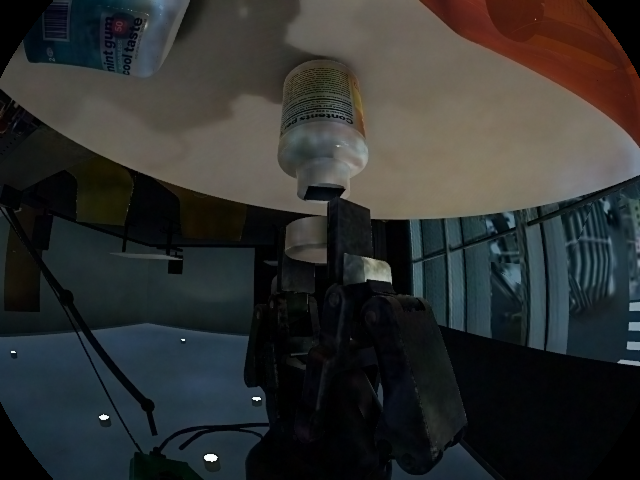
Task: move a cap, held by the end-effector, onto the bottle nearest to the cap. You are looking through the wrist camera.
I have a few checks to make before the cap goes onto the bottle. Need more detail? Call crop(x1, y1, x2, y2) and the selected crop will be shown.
crop(240, 100, 390, 250)
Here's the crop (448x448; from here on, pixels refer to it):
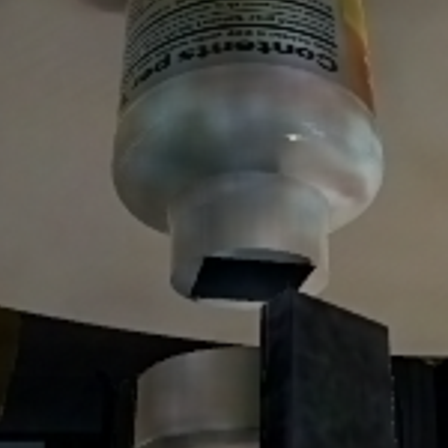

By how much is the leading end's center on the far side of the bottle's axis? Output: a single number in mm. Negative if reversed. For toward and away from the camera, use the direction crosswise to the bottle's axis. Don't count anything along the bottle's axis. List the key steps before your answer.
Leading end at [250, 392], bottle at [249, 281]
Gap along the axis ≈ 23.8 mm
Pushed straight on, it lands at [248, 266]
Its miss has a component of 15.0 px towards the camera
Scale that way ≈ 2.04 px/mm
Offset = 15.0 / 2.04 = 7.4 mm
Final answer: -7.4

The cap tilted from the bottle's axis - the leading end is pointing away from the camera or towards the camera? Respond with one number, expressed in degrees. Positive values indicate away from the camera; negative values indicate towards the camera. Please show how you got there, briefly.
If it were straight, the cap would be seen about 76° from end-on
It's seen about 70° from end-on
Its rear end leans 76 - 70 = 6° towards the camera, so its leading end points away from the camera
Final answer: 6

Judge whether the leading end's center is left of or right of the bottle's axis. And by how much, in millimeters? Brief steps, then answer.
Leading end at [250, 392], bottle at [249, 281]
Gap along the axis ≈ 23.8 mm
Pushed straight on, it lands at [248, 266]
Its miss has a component of 1.4 px left
Scale that way ≈ 5.29 px/mm
Offset = 1.4 / 5.29 = 0.3 mm
Final answer: left, 0.3 mm
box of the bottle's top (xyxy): [170, 248, 330, 309]
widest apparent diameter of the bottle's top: 159 px
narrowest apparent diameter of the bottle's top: 61 px
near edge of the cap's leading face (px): [249, 347]
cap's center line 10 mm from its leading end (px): [249, 446]
